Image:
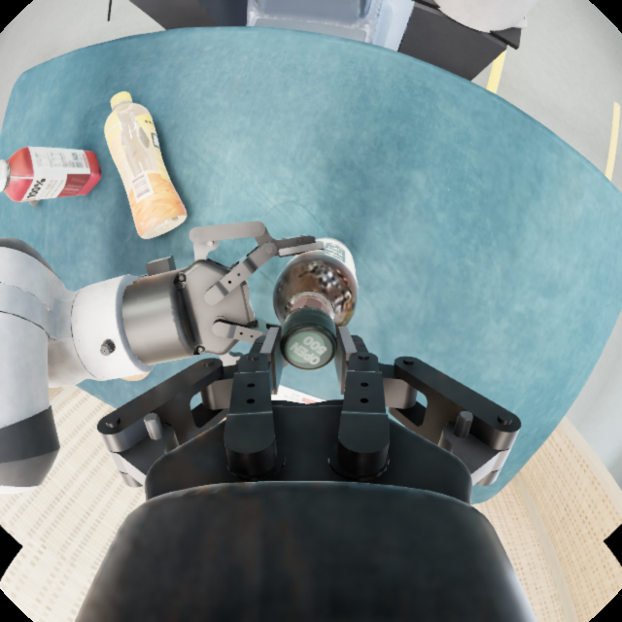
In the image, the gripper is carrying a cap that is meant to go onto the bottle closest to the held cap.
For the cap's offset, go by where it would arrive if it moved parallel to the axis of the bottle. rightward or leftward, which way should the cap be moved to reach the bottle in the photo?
leftward

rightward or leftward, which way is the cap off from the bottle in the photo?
rightward

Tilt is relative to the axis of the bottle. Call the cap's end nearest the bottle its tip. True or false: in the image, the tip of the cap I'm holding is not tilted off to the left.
False

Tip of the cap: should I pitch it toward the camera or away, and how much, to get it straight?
Away, 7°
